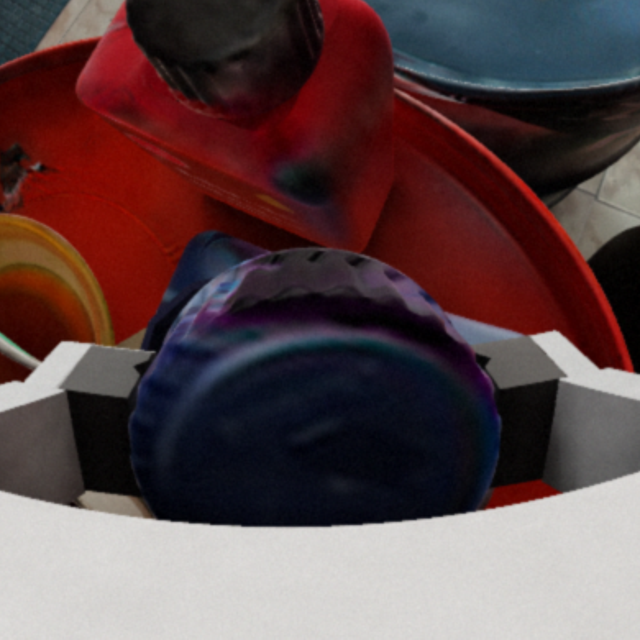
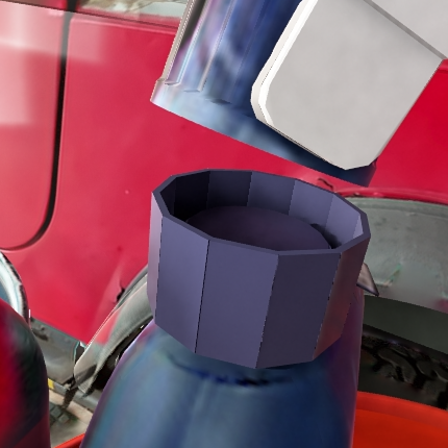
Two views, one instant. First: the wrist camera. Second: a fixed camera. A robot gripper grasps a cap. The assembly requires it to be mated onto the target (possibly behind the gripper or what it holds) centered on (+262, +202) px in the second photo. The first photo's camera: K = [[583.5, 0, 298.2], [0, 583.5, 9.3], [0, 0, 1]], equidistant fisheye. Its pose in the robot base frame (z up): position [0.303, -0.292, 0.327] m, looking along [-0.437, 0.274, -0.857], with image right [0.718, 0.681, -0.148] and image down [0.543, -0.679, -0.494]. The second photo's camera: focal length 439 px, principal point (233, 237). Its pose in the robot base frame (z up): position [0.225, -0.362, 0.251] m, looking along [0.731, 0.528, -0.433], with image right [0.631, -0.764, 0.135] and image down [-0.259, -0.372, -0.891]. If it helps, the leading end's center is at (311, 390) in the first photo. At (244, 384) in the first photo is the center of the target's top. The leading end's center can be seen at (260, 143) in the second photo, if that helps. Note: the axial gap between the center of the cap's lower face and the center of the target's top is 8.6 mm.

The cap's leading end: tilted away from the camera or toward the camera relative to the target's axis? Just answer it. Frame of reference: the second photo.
toward
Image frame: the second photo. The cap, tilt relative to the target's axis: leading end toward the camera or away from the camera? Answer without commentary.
toward
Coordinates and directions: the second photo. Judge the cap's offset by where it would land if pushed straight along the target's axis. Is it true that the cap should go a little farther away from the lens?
No
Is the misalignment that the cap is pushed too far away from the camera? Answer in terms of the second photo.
Yes
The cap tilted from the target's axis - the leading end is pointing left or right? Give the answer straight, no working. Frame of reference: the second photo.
left
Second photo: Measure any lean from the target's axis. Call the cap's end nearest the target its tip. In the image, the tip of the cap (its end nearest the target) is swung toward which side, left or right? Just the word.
left
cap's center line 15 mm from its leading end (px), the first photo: (314, 428)
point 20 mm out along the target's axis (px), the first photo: (212, 397)
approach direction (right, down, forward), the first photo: [0.15, 0.49, 0.86]
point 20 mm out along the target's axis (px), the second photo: (280, 97)
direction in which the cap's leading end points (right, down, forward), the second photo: [-0.36, 0.90, 0.25]
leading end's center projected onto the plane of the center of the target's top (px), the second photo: (253, 181)
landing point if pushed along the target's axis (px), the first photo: (317, 384)
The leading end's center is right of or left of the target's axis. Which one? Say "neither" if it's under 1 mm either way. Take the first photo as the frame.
right
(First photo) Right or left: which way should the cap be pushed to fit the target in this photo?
It should be pushed to the left.
